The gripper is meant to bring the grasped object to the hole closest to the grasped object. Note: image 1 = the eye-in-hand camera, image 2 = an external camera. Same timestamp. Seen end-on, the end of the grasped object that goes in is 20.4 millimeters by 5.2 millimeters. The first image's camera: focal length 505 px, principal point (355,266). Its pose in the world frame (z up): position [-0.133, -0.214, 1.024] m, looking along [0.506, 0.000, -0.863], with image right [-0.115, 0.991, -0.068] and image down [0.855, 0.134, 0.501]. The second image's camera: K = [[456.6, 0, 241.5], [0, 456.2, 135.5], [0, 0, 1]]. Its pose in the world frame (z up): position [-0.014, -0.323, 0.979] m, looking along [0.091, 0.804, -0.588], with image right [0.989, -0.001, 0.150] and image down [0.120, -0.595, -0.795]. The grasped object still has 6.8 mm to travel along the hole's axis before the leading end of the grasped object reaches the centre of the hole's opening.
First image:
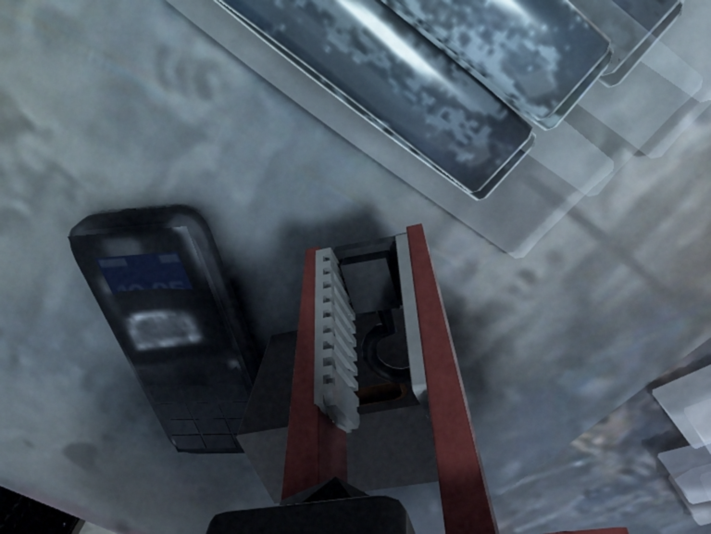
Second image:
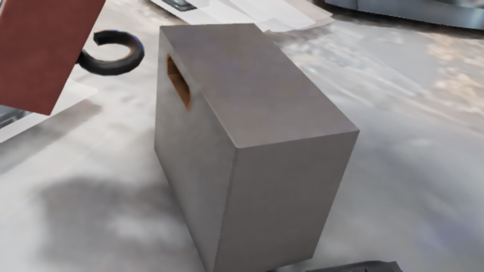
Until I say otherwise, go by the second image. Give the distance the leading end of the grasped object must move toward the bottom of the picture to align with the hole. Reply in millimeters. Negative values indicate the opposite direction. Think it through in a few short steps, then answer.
Leading end at (144,46), hole at (178,81)
Gap along the axis ≈ 6.8 mm
Pushed straight in, it lands at (166,45)
Its miss has a component of 35.8 px toward the top of the picture
Scale that way ≈ 3.35 px/mm
Offset = 35.8 / 3.35 = 10.7 mm
=> 10.7
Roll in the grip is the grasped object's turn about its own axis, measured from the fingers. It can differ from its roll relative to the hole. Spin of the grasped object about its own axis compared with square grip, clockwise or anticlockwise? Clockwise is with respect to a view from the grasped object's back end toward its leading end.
Clockwise
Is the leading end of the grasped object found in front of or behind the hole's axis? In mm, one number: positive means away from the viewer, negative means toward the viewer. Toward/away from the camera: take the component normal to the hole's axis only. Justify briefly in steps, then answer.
The second image: leading end at (144,46), hole at (178,81)
The first image: leading end at (405,382), hole at (367,395)
Let g be the gap along the axis, d the offset away from the second image's camera, and s the offset downward in the second image
s ≈ -10.7 mm
In the second image it looks 9.1 mm out along the axis: 0.96 g + 0.29 d + 0.01 s = 9.1
In the first image it looks 11.5 mm across the axis (right is positive): 0.98 d - 0.21 s = 11.5
Solving: g = 6.7 mm, d = 9.4 mm
=> 9.4
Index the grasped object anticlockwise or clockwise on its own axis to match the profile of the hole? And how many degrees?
Anticlockwise, 8 degrees
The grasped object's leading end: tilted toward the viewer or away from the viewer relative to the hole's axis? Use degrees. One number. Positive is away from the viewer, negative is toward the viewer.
-4
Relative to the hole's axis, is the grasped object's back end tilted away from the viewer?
Yes
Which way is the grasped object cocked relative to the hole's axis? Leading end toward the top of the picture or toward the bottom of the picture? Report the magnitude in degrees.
Up, 6 degrees
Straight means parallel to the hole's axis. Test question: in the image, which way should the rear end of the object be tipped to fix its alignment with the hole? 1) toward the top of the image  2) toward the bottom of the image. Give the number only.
1
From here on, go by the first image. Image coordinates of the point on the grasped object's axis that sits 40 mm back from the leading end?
(368,256)
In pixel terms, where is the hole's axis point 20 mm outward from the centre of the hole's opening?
(348,345)
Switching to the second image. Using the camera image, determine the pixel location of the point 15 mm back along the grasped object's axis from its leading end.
(93,54)
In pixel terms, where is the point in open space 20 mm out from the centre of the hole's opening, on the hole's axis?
(108,86)
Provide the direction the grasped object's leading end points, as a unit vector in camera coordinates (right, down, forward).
[0.92, -0.21, 0.33]
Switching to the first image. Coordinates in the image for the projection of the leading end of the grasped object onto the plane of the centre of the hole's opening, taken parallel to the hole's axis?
(411,399)
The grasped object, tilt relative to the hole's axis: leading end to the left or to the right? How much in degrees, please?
Left, 2 degrees
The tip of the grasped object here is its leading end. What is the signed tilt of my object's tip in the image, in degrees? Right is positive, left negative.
-2°
